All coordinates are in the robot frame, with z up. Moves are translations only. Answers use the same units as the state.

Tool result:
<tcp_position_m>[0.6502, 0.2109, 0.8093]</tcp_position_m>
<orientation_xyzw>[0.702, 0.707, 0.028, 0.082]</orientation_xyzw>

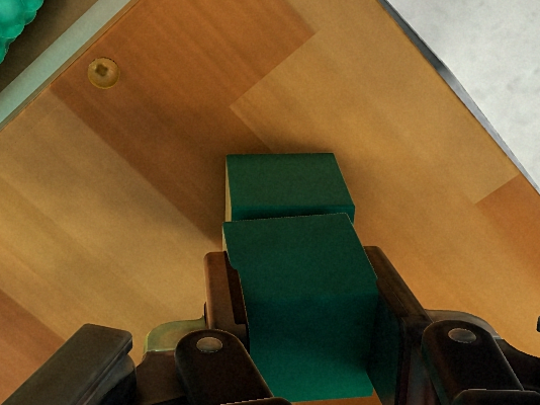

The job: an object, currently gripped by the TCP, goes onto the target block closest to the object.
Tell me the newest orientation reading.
[0.702, 0.707, 0.028, 0.082]

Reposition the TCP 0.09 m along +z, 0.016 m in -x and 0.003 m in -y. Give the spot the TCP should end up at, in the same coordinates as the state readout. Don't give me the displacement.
[0.6342, 0.2079, 0.8993]
